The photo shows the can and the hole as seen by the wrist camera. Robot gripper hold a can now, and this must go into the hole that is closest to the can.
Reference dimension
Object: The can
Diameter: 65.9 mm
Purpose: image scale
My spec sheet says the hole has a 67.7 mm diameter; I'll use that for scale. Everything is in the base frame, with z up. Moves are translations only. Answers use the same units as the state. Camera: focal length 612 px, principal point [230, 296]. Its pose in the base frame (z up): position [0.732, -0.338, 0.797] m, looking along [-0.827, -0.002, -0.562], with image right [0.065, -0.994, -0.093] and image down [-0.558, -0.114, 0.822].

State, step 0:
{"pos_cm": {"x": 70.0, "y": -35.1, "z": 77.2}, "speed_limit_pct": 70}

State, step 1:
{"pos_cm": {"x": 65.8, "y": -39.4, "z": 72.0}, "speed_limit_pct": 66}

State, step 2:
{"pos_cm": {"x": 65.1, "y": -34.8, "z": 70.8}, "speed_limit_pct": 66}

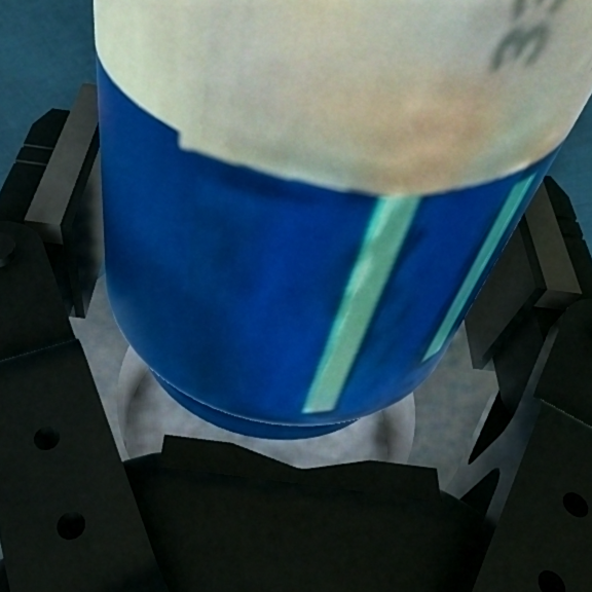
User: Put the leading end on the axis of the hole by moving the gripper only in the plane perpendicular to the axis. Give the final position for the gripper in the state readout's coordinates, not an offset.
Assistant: {"x": 65.1, "y": -35.0, "z": 71.4}

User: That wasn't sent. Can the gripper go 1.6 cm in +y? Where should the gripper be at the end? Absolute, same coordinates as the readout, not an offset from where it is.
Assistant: {"x": 65.1, "y": -33.2, "z": 70.8}

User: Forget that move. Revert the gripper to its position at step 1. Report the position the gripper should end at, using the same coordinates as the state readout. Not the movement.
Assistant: {"x": 65.8, "y": -39.4, "z": 72.0}
